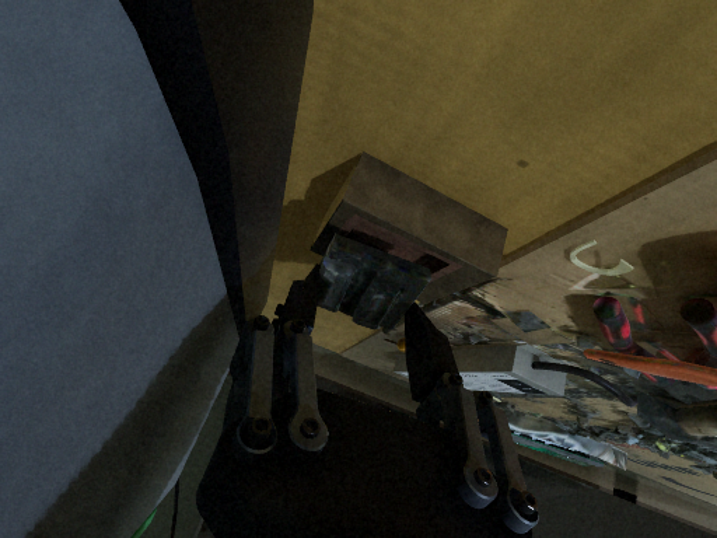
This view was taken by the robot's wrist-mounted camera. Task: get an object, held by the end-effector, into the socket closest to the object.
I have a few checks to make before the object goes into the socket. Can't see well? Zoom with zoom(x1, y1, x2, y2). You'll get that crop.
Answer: zoom(280, 150, 510, 380)
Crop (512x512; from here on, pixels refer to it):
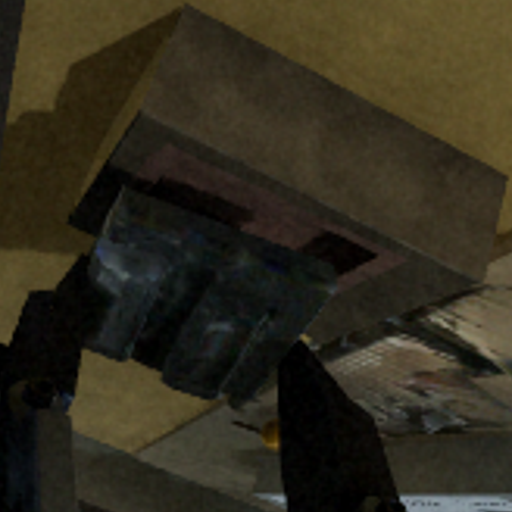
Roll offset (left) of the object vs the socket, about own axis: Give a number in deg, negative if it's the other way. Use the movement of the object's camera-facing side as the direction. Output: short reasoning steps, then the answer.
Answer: Across its leading end, its midline runs from [88, 246] to [288, 322]
Matched to the socket, that would run from [89, 244] to [287, 323]
So it's rolled about 1° left
Answer: 1
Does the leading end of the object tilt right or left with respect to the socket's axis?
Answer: left
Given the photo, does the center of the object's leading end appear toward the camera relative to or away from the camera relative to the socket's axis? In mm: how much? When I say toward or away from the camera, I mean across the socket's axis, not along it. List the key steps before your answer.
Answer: Leading end at [191, 285], socket at [246, 235]
Gap along the axis ≈ 20.5 mm
Pushed straight in, it lands at [217, 213]
Its miss has a component of 10.7 px toward the camera
Scale that way ≈ 1.69 px/mm
Offset = 10.7 / 1.69 = 6.3 mm
Answer: toward, 6.3 mm
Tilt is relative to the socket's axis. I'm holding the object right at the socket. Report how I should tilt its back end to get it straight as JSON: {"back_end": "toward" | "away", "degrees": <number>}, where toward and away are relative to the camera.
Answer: {"back_end": "away", "degrees": 30}
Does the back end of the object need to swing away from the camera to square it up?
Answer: Yes
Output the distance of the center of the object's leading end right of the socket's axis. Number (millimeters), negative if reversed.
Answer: -8.7
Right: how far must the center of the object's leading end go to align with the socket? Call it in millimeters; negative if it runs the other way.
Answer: 8.7
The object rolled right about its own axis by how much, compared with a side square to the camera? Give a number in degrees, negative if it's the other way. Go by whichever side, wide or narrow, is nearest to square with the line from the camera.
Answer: 22
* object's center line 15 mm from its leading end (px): [188, 327]
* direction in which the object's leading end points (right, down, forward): [0.05, -0.63, 0.78]
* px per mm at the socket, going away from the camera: 1.6
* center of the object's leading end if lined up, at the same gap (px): [221, 305]
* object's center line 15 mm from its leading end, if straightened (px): [170, 340]
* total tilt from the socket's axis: 32 degrees
